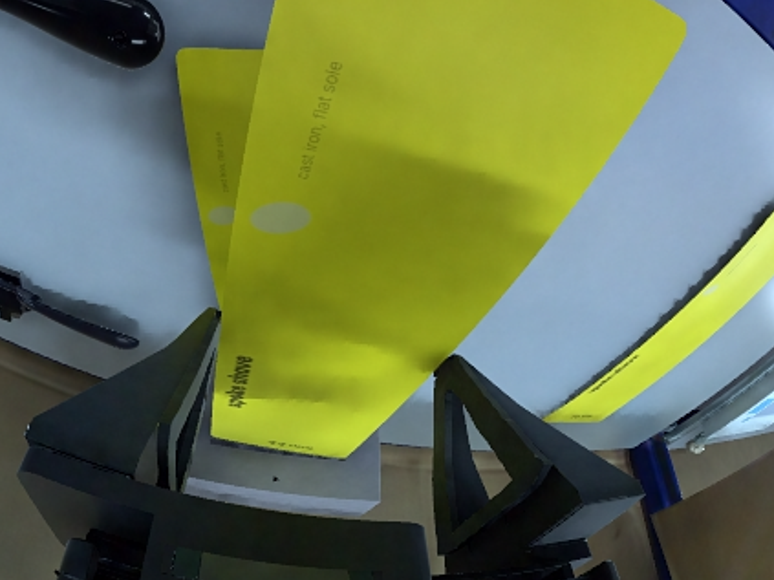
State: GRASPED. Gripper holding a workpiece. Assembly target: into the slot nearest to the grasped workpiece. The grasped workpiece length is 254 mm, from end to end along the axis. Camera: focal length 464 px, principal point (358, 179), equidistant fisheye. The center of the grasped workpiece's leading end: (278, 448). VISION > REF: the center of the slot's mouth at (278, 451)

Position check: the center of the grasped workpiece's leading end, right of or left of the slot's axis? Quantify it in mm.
left, 0.2 mm
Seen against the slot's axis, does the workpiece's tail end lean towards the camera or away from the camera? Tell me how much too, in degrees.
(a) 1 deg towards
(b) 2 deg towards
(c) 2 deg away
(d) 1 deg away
b
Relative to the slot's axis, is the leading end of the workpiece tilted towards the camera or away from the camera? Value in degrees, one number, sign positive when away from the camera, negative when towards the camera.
+2
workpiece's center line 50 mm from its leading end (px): (294, 421)
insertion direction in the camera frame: [-0.24, 0.77, 0.59]
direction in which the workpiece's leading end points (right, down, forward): [-0.29, 0.73, 0.62]
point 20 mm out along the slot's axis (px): (282, 440)
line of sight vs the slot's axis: 19 deg
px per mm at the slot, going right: 1.8
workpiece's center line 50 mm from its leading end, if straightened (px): (290, 416)
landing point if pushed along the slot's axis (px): (278, 450)
